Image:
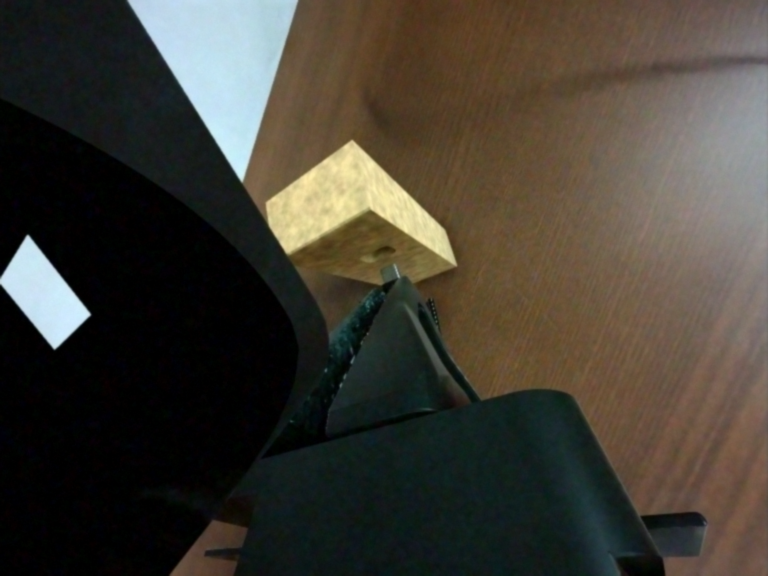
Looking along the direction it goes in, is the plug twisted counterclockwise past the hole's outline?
No.
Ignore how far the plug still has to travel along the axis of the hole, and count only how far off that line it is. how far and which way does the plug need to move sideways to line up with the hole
2.9 mm left
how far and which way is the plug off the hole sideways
2.9 mm right
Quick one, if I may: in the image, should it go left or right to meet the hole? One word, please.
left
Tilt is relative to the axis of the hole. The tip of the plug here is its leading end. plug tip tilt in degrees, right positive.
-5
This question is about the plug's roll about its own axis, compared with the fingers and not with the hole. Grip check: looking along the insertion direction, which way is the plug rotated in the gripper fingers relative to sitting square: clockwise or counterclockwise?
Clockwise
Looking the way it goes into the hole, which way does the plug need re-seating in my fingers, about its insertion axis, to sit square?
Counterclockwise
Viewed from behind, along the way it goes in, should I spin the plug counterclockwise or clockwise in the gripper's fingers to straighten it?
counterclockwise
